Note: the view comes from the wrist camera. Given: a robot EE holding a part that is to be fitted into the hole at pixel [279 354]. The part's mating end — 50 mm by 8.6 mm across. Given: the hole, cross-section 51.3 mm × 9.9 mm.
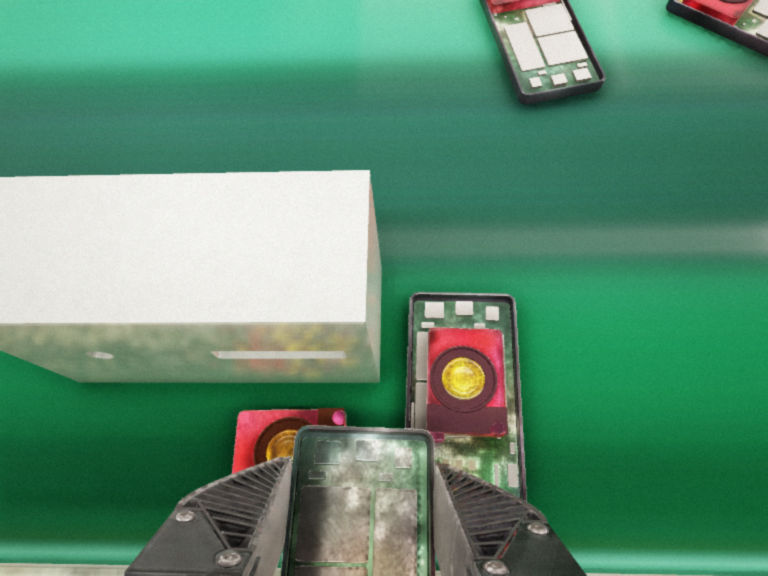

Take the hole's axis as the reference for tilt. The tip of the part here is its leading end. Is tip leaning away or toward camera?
away
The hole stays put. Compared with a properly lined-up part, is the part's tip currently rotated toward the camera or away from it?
The tip is rotated 3° away from the camera.
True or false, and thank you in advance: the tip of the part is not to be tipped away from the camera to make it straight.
True
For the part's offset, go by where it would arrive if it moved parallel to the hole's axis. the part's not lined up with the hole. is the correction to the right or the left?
to the left
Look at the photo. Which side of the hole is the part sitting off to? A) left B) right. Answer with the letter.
B
